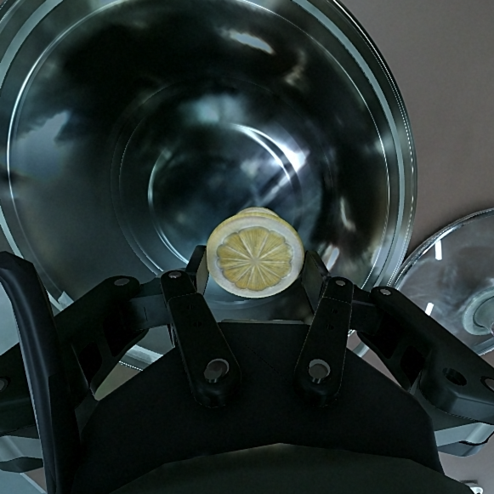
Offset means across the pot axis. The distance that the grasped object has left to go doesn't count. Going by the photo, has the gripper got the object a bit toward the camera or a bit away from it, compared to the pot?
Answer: A bit away from the camera, 5 mm.
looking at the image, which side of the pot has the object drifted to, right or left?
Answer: right
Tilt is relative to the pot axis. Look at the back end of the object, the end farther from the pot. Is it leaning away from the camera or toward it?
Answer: Away
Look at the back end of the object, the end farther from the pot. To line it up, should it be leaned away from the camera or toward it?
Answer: Toward it
